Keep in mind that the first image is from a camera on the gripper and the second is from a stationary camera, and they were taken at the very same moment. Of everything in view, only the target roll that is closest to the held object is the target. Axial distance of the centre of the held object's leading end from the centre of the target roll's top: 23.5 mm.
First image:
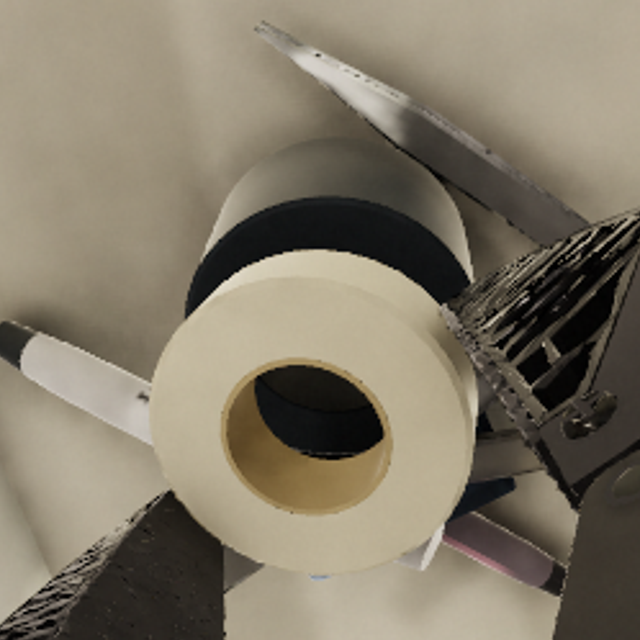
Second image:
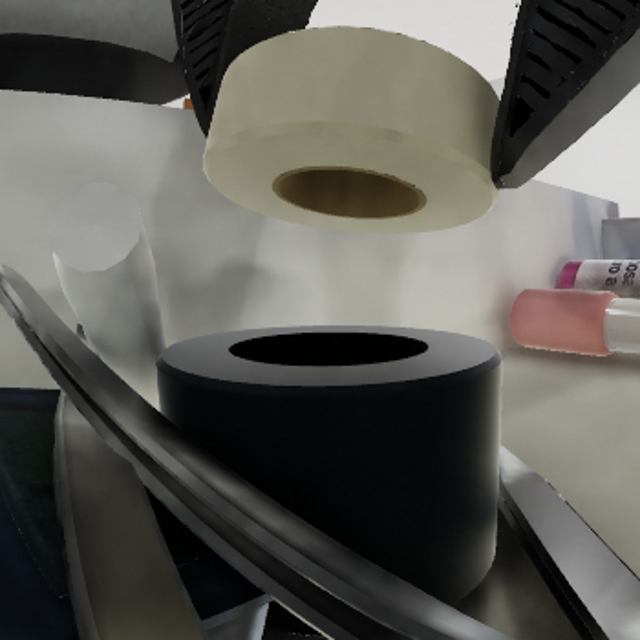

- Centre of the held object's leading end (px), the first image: (325, 395)
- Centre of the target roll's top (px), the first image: (330, 338)
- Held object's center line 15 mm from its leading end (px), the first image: (306, 436)
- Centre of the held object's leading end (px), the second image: (348, 196)
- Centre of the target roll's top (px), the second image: (328, 345)
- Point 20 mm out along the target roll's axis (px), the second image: (327, 217)
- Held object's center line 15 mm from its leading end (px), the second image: (359, 113)
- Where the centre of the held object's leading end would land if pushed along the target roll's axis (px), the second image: (349, 344)
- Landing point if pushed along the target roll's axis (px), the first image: (333, 322)

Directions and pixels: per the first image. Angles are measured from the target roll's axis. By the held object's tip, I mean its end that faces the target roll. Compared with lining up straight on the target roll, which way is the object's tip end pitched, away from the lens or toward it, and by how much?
Away from the lens, 9°

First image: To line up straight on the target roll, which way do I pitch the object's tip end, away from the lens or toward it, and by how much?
Toward the lens, 9°

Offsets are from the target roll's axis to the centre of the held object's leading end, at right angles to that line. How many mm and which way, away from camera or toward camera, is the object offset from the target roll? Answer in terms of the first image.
3.5 mm toward the camera.

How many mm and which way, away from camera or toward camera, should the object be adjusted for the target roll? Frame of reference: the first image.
3.5 mm away from the camera.

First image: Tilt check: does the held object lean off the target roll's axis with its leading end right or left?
Right

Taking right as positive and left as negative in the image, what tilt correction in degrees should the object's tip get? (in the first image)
-8°
